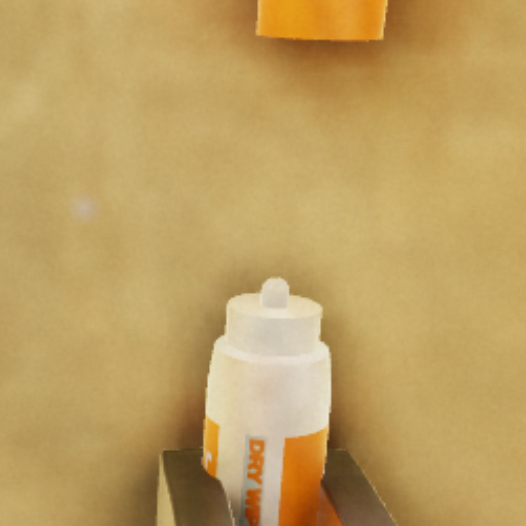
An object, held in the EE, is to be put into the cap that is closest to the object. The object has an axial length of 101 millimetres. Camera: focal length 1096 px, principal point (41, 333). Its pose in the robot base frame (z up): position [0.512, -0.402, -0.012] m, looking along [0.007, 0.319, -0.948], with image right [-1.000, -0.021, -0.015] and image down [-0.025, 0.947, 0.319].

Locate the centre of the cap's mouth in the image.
(318, 35)
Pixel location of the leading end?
(276, 277)
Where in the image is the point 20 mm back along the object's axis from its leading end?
(266, 413)
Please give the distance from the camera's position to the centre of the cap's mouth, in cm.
14.7 cm
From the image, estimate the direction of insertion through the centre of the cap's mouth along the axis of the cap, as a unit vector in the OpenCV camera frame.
[0.02, -0.95, -0.32]
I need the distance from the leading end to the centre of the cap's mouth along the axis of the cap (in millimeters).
32
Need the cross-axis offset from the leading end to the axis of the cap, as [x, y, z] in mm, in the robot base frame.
[-2.3, 0.0, 0.9]
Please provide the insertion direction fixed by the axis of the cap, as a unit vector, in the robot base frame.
[0.00, -1.00, 0.00]
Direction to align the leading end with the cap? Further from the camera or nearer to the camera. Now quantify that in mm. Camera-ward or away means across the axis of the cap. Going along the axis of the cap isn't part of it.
Hard to tell from this view: somewhere between 9 mm nearer and 10 mm further. A closer look or another angle would help.
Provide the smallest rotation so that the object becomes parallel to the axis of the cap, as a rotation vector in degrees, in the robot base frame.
[-1, 0, -1]
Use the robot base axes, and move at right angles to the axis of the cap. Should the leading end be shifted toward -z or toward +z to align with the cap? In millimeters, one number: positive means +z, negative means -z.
+1
